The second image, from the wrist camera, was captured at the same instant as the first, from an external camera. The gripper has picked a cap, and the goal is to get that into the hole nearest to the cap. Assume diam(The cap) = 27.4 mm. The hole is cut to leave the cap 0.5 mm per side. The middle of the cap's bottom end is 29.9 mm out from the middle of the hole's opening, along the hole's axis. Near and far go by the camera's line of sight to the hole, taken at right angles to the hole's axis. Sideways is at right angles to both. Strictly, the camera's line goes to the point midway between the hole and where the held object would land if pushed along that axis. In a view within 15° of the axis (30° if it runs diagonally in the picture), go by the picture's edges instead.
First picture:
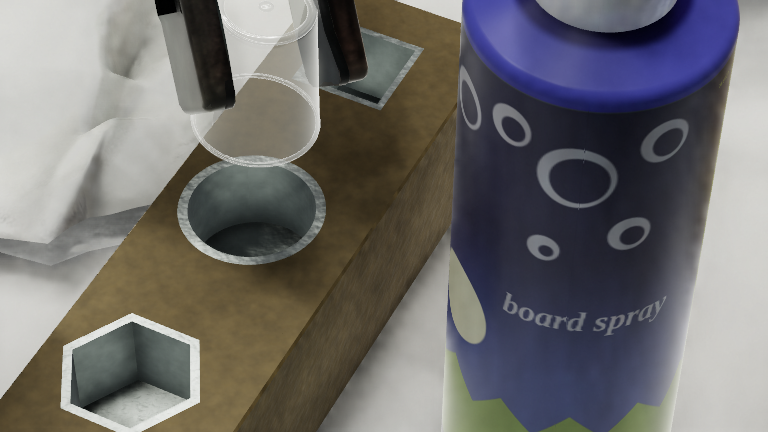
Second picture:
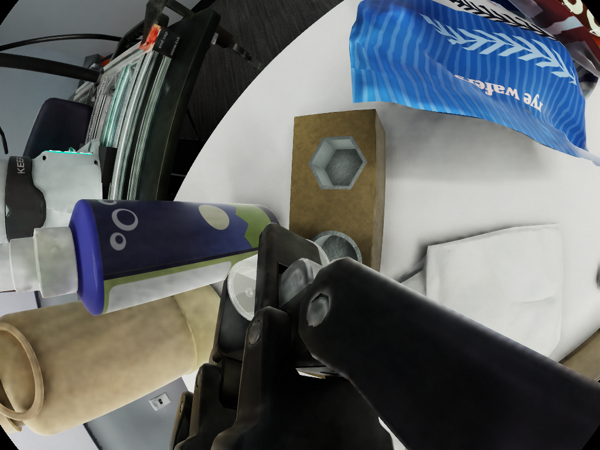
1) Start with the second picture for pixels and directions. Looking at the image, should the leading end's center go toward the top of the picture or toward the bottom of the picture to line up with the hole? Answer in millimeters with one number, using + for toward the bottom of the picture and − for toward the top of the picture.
2.4

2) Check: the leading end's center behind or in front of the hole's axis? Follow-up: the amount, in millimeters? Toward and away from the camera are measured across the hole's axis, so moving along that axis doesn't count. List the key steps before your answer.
The second picture: leading end at (302,270), hole at (331,261)
The first picture: leading end at (255,120), hole at (251,208)
Let g be the gap along the axis, d the offset away from the second picture's camera, and s the offset downward in the second picture
s ≈ -2.4 mm
In the second picture it looks 12.6 mm out along the axis: 0.37 g + 0.93 d + 0.02 s = 12.6
In the first picture it looks 18.5 mm out along the axis: 0.68 g + 0.01 d + 0.73 s = 18.5
Solving: g = 29.8 mm, d = 1.8 mm
Answer: 1.8 mm behind

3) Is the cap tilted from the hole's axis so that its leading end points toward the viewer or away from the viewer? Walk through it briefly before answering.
Leading end at (302,270)
30 mm back along its center line: (254,290)
If it were straight, that would be at (260,288)
The difference has a component of 6.9 px away from the viewer
At about 2.35 px/mm, that's 6.9 / 2.35 = 2.9 mm
Its back end leans asin(2.9 / 30) = 6° that way, so its leading end points toward the viewer
Answer: toward
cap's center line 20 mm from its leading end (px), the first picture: (261,52)
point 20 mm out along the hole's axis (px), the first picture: (248,145)
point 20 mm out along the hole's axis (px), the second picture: (317,269)
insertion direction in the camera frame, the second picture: [0.45, -0.04, 0.89]
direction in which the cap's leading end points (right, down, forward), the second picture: [0.53, -0.07, 0.85]
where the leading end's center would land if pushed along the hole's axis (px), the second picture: (327,259)
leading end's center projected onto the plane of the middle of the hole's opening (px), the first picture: (259,216)

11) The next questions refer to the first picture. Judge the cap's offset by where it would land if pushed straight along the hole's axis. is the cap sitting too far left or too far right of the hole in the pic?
too far right

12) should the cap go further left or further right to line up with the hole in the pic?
further left
